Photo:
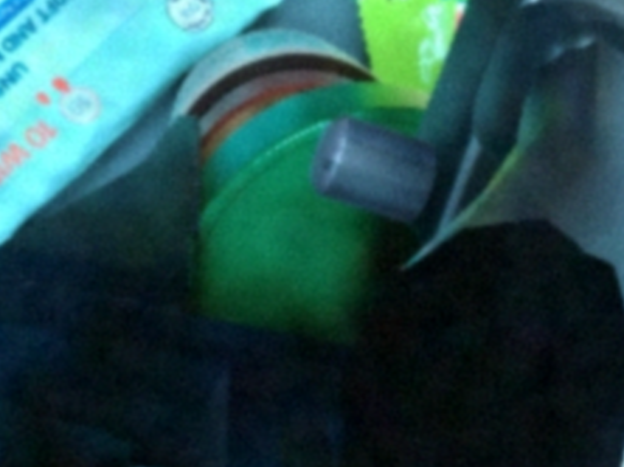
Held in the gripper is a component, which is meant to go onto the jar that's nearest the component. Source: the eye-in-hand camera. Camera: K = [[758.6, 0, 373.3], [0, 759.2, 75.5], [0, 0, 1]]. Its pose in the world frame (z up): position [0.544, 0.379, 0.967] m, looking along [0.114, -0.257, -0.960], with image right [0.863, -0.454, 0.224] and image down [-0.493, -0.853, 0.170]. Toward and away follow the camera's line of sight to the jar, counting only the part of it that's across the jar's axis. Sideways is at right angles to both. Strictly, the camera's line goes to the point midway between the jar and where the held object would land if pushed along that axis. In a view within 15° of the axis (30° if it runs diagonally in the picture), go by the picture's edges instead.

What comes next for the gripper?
Move the component 4 mm left. Then guide it straight on.
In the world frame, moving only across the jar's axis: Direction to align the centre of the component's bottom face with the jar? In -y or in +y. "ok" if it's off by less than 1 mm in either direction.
ok
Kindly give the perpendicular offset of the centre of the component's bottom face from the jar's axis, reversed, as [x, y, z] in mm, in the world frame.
[-4.4, -0.2, 0.0]
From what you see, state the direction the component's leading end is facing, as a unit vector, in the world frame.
[-0.01, -0.01, -1.00]
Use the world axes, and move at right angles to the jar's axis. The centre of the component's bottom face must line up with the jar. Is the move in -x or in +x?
-x
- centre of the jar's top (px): (309, 211)
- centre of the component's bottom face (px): (358, 263)
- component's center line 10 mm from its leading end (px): (370, 287)
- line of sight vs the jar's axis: 22°
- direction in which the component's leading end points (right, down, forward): [-0.23, -0.16, 0.96]
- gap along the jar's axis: 35 mm
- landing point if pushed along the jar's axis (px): (326, 200)
